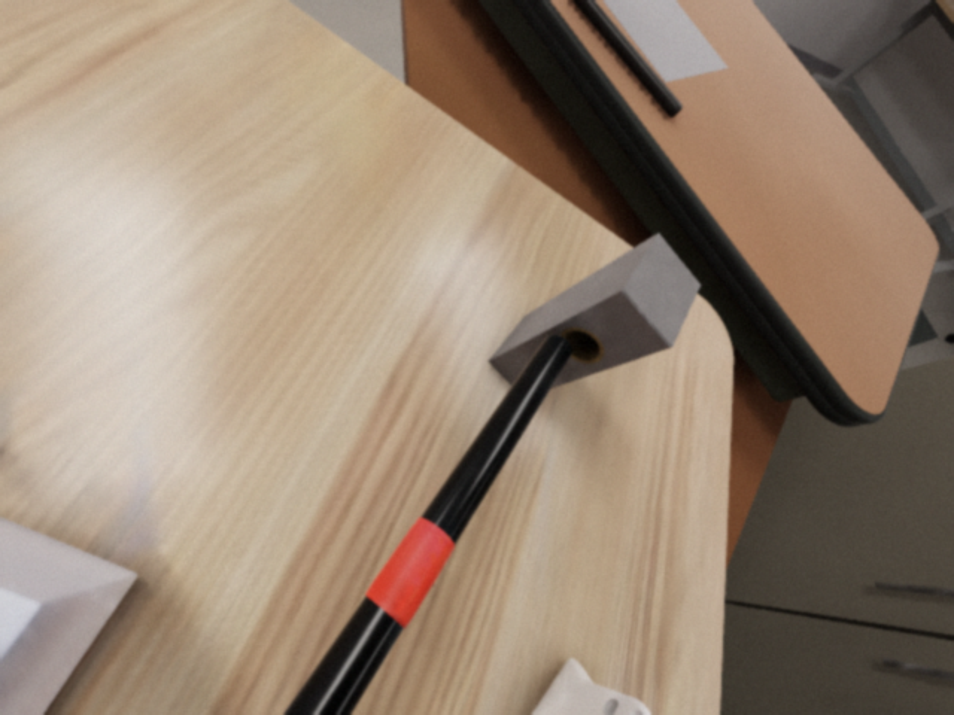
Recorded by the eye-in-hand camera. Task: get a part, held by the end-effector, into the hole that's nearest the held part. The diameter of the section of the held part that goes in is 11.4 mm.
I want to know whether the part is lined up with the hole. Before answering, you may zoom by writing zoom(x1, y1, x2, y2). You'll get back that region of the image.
zoom(480, 280, 630, 430)
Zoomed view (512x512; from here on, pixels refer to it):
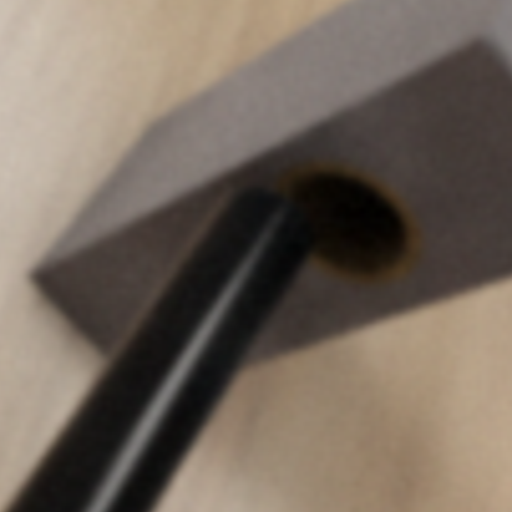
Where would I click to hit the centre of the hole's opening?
(344, 224)
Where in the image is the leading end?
(268, 222)
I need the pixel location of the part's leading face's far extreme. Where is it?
(249, 252)
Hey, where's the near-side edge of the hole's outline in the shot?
(371, 186)
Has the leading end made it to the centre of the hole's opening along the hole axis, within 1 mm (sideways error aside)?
no
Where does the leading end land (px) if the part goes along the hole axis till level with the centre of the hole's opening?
(290, 191)
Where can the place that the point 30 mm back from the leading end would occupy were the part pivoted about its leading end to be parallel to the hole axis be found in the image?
(134, 416)
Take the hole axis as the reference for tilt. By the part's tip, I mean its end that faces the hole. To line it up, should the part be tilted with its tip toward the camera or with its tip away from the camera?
Tilt it 3.1° with its tip toward the camera.
